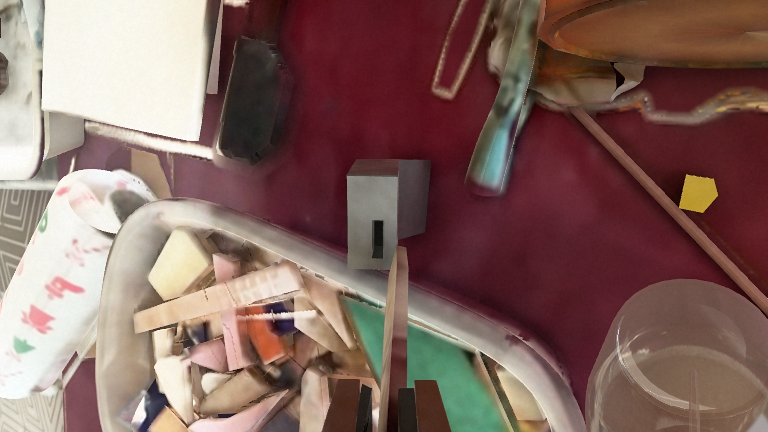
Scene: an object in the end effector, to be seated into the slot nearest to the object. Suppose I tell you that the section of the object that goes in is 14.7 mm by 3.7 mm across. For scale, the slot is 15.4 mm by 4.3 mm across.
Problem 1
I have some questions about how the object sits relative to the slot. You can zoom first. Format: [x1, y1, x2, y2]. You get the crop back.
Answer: [310, 190, 450, 330]
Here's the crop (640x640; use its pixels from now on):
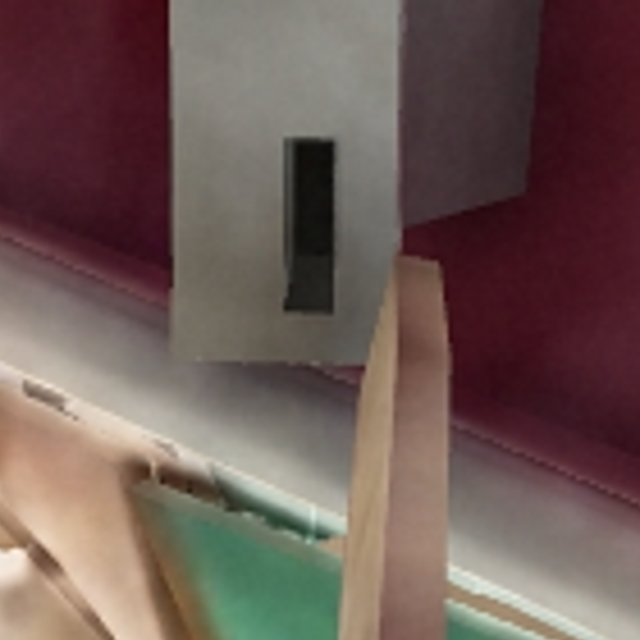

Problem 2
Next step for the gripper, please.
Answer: Roll the object 13° counterclockwise, as seen from its back end. Move the object 0.83 cm left and 0.56 cm toward the camera. Then slide it straight in.

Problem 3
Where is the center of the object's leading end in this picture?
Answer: [399, 326]

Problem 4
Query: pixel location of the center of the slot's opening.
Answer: [308, 226]

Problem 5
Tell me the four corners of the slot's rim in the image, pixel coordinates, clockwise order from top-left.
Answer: [283, 138], [335, 139], [333, 313], [282, 312]

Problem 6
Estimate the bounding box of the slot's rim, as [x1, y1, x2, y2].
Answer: [282, 138, 335, 313]

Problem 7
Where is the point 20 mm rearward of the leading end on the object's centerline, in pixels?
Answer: [395, 424]

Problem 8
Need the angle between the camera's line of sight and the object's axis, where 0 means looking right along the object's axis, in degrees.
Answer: 21

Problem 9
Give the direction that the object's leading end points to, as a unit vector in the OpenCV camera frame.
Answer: [0.04, -0.27, 0.96]

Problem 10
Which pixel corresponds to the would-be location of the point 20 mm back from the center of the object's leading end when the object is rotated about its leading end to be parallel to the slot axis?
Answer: [395, 421]

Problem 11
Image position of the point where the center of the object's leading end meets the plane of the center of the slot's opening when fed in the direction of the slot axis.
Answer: [400, 299]

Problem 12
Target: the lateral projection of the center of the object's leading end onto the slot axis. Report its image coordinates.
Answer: [304, 251]
